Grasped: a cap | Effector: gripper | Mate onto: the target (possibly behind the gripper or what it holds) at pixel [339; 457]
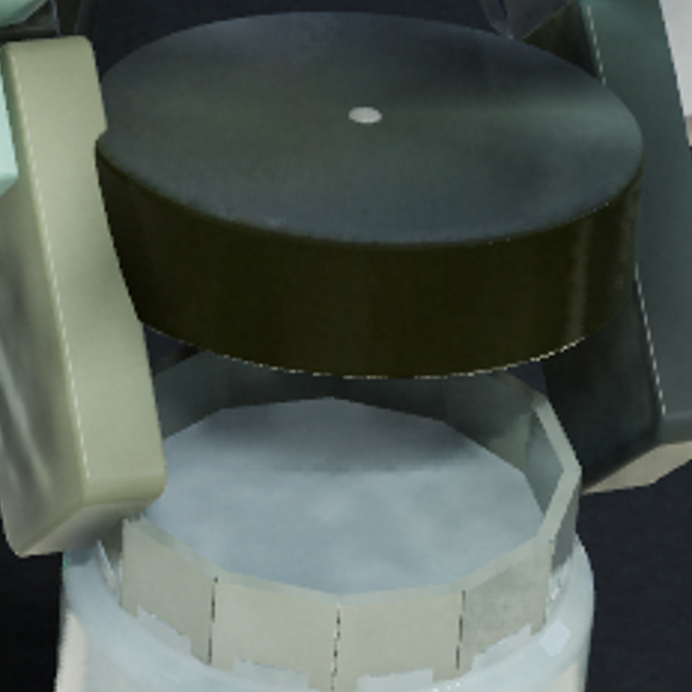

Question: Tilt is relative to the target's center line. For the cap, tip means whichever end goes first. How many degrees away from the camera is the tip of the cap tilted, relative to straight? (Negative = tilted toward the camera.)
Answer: -10°
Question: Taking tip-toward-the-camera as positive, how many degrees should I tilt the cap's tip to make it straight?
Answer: -10 degrees
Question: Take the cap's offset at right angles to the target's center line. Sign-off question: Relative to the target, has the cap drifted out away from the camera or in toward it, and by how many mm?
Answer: Out away from the camera, 11 mm
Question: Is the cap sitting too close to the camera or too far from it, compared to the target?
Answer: Too far
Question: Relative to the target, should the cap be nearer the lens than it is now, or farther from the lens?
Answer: Nearer
